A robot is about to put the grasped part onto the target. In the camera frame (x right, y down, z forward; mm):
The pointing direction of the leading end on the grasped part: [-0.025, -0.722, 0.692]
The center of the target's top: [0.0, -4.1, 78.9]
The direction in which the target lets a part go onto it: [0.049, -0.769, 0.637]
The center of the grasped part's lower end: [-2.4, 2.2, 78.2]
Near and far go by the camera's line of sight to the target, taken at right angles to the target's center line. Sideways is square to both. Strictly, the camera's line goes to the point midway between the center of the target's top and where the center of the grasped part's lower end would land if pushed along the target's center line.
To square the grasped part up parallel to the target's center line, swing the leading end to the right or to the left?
Right
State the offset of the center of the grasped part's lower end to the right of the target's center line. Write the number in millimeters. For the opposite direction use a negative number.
-1.9
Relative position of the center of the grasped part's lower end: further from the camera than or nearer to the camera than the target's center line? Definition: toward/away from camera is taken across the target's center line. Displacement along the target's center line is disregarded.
Further
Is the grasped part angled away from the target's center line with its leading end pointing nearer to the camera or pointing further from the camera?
Further
